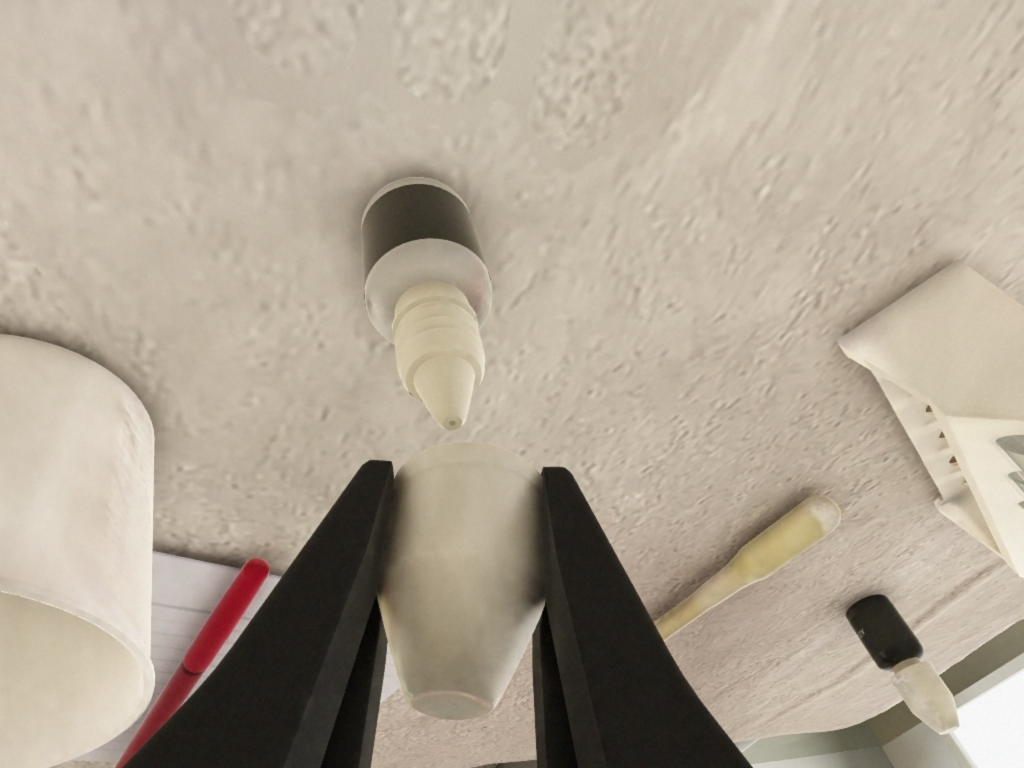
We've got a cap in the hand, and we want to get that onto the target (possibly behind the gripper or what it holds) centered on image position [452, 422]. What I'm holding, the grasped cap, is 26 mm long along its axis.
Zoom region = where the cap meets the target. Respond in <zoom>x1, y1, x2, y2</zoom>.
<zoom>340, 278, 830, 768</zoom>
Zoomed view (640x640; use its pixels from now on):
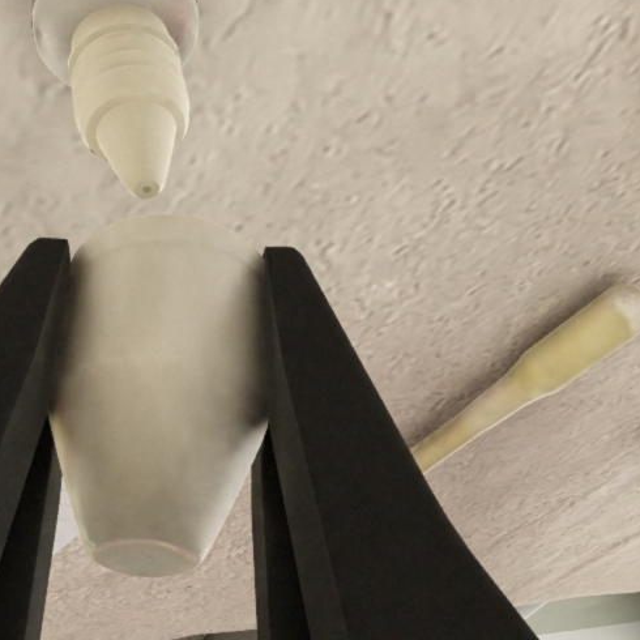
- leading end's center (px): x=171, y=280
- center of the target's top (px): x=147, y=189
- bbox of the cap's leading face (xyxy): [70, 212, 271, 339]
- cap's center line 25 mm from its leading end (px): x=146, y=547
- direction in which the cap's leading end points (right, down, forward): [0.03, -0.67, 0.74]
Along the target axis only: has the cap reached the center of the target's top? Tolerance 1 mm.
no
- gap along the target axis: 12.5 mm
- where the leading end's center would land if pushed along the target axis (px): x=150, y=189
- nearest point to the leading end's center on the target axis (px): x=167, y=280
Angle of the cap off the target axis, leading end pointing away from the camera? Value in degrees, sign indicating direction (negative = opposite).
2
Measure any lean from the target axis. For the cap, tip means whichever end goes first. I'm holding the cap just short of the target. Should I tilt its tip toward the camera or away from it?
Toward the camera.
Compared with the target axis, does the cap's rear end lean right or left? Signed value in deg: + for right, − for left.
-15
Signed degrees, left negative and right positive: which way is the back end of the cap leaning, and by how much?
-15°
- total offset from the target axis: 0.3 mm
